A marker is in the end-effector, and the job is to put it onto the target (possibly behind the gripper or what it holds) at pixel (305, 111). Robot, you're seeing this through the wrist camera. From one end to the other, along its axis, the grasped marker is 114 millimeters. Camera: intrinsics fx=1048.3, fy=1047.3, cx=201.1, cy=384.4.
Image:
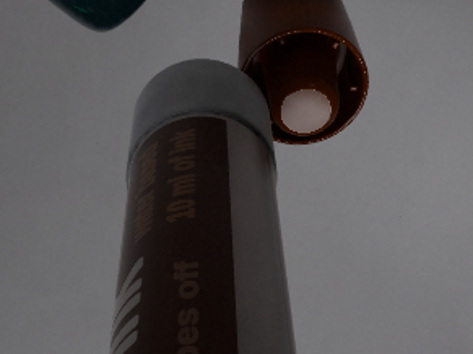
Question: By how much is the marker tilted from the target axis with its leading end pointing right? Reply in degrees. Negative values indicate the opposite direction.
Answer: -1
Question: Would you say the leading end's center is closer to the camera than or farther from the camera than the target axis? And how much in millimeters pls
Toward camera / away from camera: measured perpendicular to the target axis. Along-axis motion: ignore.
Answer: closer, 1 mm
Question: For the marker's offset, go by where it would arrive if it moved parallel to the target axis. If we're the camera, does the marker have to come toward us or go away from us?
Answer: away from us
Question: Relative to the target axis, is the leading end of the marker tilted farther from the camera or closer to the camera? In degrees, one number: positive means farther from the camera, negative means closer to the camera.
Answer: 9
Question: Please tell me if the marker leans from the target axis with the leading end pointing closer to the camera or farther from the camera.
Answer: farther
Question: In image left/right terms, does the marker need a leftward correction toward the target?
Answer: No
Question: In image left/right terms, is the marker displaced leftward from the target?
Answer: Yes
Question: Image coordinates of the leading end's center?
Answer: [201, 124]
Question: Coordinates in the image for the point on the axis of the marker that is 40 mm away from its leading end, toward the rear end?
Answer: [202, 290]
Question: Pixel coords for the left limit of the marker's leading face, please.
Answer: [133, 130]
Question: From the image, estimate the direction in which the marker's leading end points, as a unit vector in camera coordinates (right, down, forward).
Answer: [0.00, -0.61, 0.79]
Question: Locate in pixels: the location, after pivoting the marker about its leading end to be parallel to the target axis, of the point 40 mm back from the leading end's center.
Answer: [202, 337]
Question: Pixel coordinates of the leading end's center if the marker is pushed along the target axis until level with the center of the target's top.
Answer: [201, 110]
